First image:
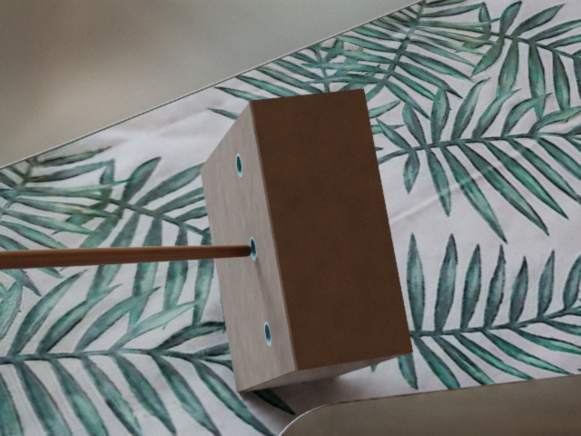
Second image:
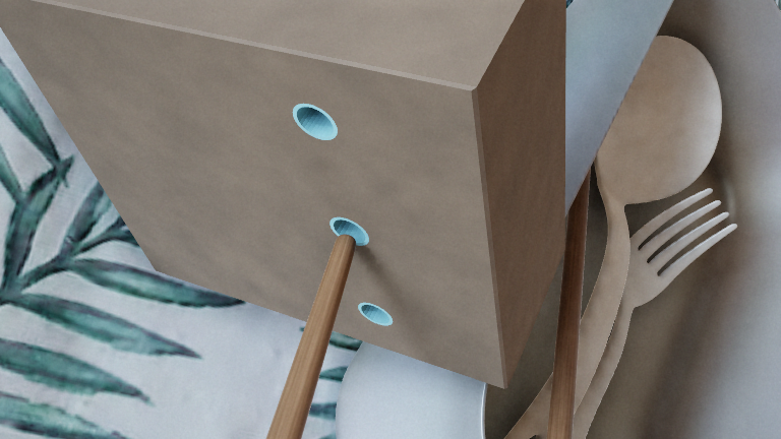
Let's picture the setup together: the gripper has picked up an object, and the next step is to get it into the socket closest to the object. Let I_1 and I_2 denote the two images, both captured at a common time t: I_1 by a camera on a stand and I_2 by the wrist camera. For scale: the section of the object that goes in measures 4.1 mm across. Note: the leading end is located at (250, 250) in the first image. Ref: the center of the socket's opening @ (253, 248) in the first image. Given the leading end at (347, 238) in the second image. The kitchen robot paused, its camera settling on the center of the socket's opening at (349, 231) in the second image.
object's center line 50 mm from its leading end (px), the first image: (96, 256)
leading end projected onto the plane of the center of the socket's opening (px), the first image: (253, 250)
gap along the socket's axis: 1 mm
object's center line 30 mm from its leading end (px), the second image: (298, 391)
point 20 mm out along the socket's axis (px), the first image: (190, 257)
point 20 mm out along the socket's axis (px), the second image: (293, 326)
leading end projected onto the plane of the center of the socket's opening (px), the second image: (350, 233)
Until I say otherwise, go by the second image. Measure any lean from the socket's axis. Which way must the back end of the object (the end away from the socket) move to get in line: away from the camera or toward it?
Away from the camera
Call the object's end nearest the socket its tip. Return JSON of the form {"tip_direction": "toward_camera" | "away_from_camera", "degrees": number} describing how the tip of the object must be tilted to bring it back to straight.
{"tip_direction": "toward_camera", "degrees": 9.0}
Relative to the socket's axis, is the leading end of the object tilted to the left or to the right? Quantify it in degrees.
left, 10.2 degrees
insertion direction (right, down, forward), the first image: [0.96, -0.12, 0.26]
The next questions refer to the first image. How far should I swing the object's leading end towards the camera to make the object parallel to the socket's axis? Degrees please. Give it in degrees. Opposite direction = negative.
12.6
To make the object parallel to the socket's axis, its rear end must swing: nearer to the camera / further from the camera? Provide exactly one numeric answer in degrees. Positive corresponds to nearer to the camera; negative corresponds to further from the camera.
-12.6
